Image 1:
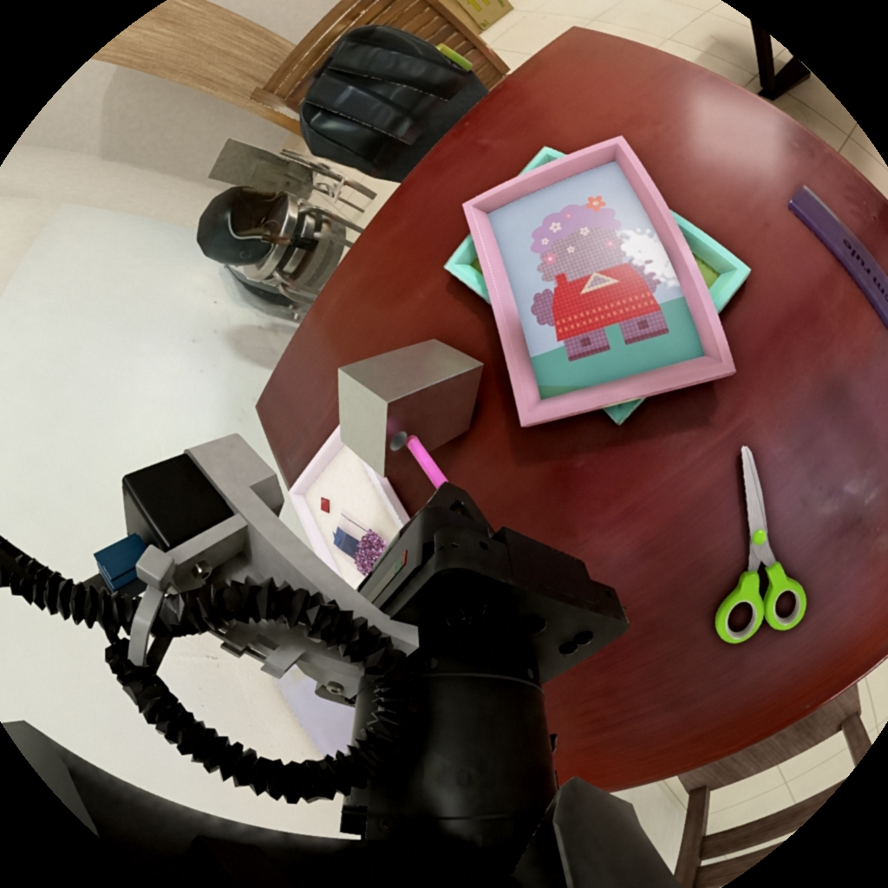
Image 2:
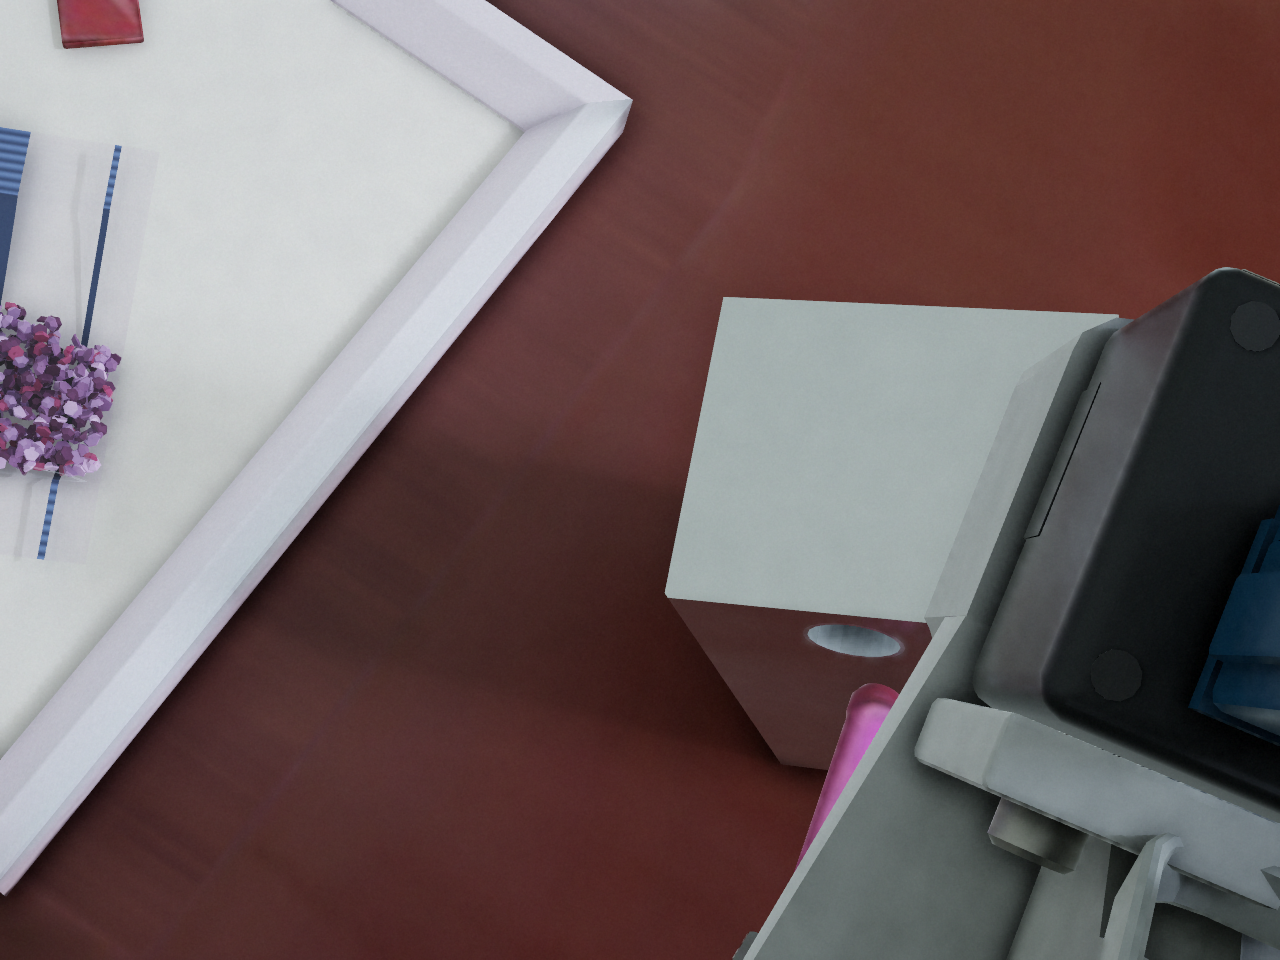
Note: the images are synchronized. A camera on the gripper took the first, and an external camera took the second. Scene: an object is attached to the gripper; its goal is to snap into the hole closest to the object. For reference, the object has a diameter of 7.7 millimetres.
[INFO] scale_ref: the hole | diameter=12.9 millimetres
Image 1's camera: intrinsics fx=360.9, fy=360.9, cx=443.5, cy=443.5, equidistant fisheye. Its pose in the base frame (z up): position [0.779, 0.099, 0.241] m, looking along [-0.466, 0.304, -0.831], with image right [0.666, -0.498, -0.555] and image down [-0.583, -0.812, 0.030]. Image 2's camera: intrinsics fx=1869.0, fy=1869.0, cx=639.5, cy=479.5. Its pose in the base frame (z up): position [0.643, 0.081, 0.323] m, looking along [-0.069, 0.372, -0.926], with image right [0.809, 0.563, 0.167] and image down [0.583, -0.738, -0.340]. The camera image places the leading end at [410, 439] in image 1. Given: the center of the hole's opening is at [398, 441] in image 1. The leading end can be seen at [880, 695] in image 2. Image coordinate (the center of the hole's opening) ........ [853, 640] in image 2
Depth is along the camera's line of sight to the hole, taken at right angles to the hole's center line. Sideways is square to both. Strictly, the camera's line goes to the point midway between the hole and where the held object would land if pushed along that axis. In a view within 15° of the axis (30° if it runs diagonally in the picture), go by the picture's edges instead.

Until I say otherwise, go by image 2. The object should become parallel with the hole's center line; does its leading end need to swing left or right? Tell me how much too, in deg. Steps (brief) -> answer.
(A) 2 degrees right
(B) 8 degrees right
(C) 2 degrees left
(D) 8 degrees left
Leading end at [880, 695]
10 mm back along its center line: [861, 756]
If it were straight, that would be at [870, 764]
The difference has a component of 10.7 px left
At about 7.38 px/mm, that's 10.7 / 7.38 = 1.4 mm
Its rear end leans asin(1.4 / 10) = 8° that way, so its leading end points right
Answer: D
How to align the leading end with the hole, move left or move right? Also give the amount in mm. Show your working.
Leading end at [880, 695], hole at [853, 640]
Gap along the axis ≈ 6.6 mm
Pushed straight in, it lands at [887, 650]
Its miss has a component of 35.1 px right
Scale that way ≈ 7.19 px/mm
Offset = 35.1 / 7.19 = 4.9 mm
Answer: left, 4.9 mm
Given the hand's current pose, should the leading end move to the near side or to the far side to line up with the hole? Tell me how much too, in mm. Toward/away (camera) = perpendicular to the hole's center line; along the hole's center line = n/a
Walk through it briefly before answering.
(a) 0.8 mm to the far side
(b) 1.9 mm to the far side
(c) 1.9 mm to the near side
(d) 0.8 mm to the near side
Image 2: leading end at [880, 695], hole at [853, 640]
Image 1: leading end at [410, 439], hole at [398, 441]
Let g be the gap along the axis, d the offset away from image 2's camera, and s the offset to the right in image 2
s ≈ 4.9 mm
In image 2 it looks 6.9 mm out along the axis: 0.95 g + 0.31 d = 6.9
In image 1 it looks -5.0 mm across the axis (down is positive): -0.62 d - 0.78 s = -5.0
Solving: g = 6.6 mm, d = 1.9 mm
Answer: c
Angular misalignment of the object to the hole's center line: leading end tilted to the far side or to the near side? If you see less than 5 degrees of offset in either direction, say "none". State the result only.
far side
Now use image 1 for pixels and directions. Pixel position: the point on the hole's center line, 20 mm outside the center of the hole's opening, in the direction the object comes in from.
[421, 458]
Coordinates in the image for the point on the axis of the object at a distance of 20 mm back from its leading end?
[426, 462]
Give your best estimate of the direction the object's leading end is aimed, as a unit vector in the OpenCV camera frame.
[-0.51, -0.66, 0.55]
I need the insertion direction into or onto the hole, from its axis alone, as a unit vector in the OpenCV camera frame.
[-0.72, -0.51, 0.47]
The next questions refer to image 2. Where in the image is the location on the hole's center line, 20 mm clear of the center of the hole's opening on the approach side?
[831, 779]
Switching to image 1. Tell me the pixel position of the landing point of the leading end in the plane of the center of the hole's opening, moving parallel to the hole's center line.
[402, 433]
